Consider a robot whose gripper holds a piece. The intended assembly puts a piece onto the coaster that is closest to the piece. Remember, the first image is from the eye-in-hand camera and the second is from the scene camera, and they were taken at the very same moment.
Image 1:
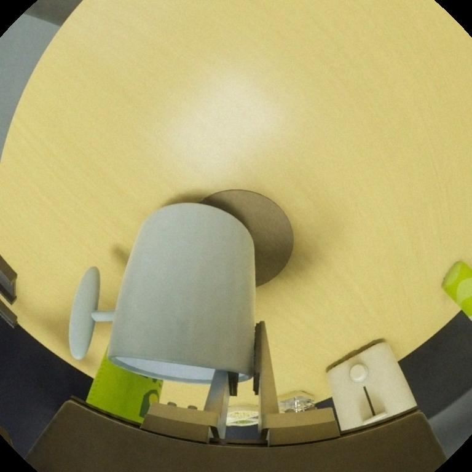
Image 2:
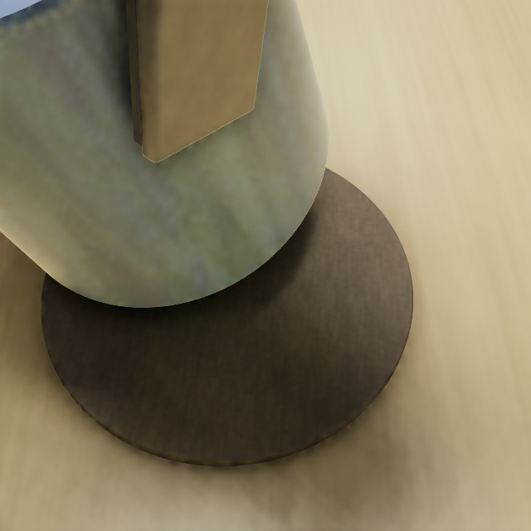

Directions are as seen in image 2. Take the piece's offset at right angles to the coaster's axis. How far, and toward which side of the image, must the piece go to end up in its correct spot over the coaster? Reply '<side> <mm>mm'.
right 12.2mm
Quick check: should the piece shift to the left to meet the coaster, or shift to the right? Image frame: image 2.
It should shift to the right.
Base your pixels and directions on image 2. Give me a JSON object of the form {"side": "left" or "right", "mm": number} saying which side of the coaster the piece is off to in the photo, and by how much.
{"side": "left", "mm": 12.2}
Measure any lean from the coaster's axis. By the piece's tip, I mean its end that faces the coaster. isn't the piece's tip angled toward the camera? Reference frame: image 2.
no
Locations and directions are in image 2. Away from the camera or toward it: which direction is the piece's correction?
Toward the camera.
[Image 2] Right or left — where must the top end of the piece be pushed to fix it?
It must be pushed to the right.
